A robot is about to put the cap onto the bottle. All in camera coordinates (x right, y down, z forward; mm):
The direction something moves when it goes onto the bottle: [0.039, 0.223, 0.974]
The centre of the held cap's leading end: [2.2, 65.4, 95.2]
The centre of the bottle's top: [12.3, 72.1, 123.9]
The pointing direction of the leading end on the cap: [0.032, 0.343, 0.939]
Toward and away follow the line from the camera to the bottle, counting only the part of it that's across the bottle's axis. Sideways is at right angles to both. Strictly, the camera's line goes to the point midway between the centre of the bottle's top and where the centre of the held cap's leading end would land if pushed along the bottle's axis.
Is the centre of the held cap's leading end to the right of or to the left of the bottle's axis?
left

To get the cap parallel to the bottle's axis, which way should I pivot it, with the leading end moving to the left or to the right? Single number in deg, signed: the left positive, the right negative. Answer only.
-1

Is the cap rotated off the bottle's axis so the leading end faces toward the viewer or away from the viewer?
away

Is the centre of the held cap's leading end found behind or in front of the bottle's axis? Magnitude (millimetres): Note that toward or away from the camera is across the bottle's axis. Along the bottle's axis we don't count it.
in front, 0.6 mm
